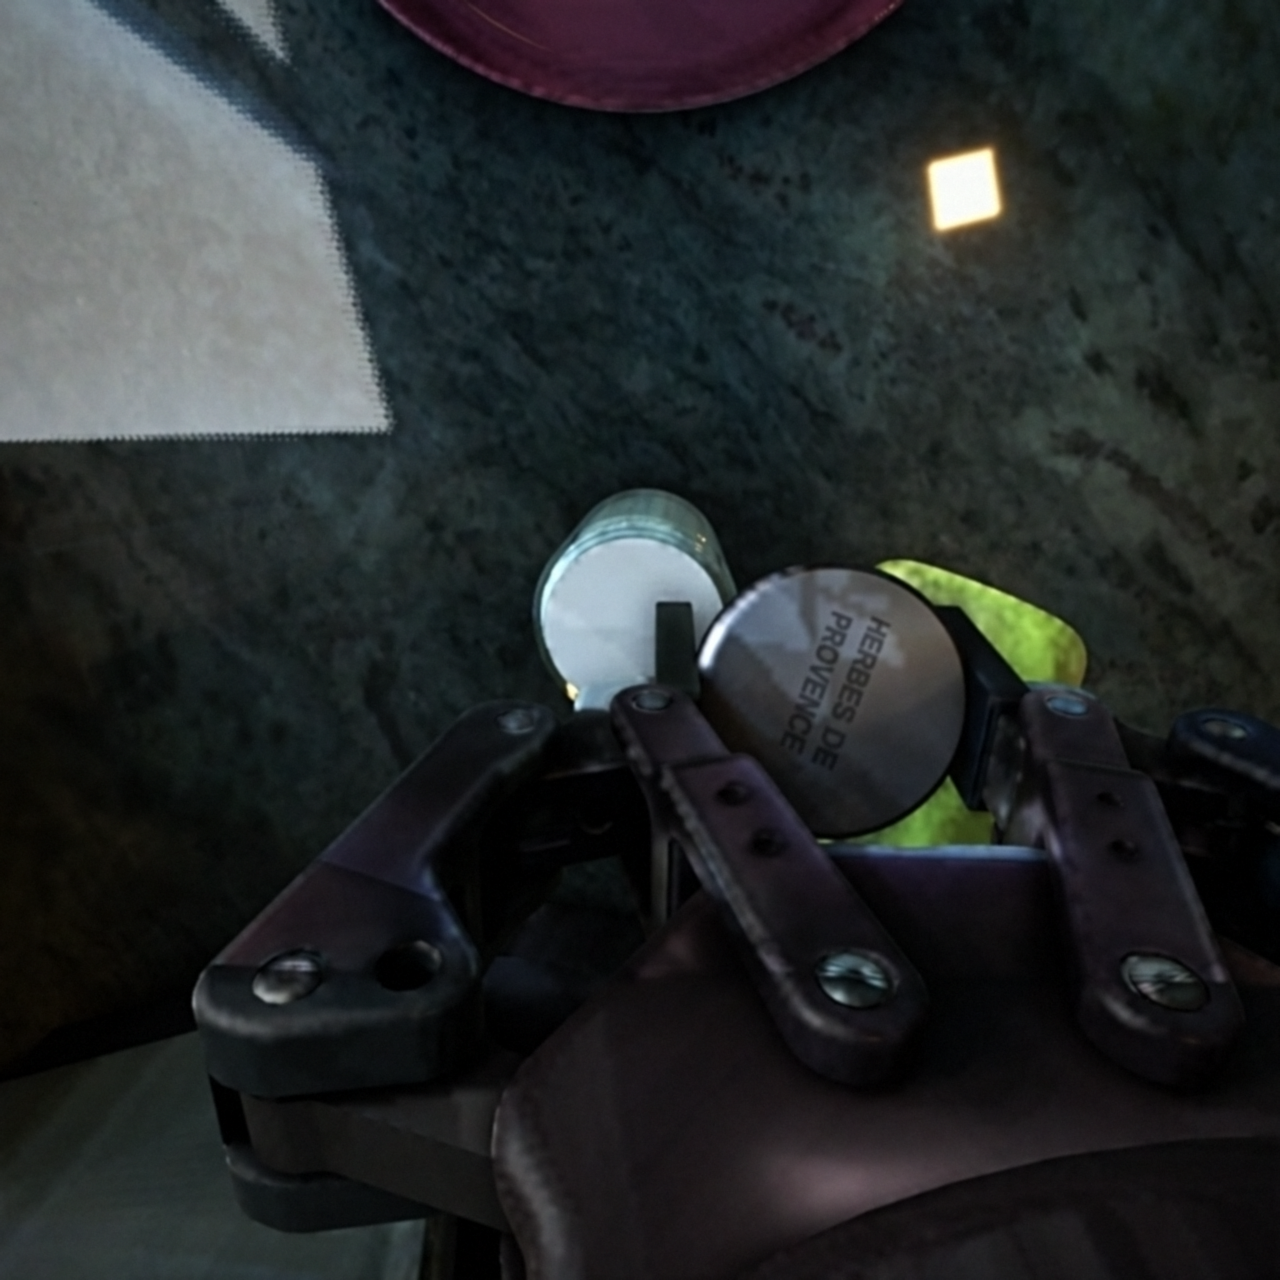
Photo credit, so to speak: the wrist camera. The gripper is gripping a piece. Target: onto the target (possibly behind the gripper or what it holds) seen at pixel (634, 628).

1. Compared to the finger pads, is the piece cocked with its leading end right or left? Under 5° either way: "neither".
neither

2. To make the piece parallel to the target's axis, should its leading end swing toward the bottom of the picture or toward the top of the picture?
Up

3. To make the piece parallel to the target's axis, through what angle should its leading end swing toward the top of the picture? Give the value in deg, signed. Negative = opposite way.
13

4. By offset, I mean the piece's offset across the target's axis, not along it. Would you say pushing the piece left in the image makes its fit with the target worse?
No

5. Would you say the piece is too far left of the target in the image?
No

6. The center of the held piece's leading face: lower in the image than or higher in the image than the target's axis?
Lower
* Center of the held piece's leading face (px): (817, 693)
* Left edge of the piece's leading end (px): (687, 692)
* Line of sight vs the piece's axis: 11°
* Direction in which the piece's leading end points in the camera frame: [0.02, -0.01, 1.00]

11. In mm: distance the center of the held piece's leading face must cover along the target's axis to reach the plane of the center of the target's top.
Unclear from nearly end-on: roughly 22 to 41 mm. A look from the side would help.
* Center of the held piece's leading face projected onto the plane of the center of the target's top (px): (795, 656)
